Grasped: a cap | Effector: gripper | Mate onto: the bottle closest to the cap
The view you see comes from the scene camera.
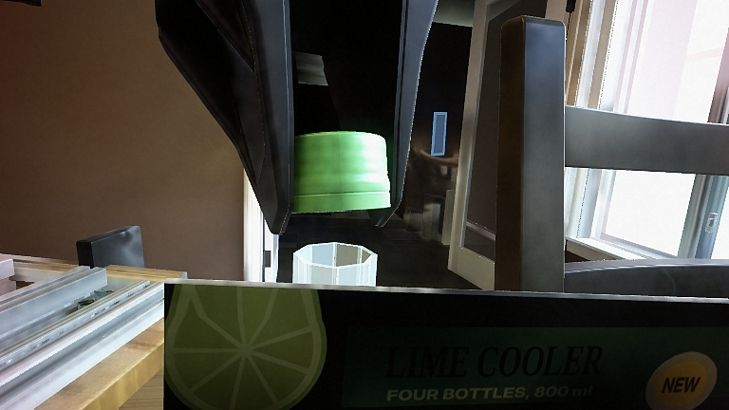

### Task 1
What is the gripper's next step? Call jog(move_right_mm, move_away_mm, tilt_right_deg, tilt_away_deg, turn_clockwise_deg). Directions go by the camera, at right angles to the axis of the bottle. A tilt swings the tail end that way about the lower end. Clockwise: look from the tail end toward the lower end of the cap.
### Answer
jog(0.1, 0.2, 5, -9, 0)

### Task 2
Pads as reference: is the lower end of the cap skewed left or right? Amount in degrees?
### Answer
Right, 1°

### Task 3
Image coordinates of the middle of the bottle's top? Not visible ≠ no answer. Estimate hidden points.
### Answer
(335, 253)

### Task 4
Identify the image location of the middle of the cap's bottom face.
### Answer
(337, 209)

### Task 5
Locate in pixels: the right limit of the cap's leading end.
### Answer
(389, 206)

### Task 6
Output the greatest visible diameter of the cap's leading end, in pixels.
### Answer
107 px

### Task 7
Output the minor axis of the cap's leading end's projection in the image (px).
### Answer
3 px

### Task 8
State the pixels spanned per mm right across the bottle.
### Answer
4.0

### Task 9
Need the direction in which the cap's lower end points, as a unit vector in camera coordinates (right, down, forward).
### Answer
[0.05, 1.00, 0.02]

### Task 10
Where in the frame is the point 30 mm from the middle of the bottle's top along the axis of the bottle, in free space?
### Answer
(341, 130)

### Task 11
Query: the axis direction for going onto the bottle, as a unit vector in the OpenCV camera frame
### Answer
[-0.05, 0.98, 0.17]

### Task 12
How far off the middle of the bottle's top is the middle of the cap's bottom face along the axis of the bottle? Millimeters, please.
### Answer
11.2 mm

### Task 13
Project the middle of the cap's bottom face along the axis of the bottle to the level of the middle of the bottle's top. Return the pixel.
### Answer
(335, 254)
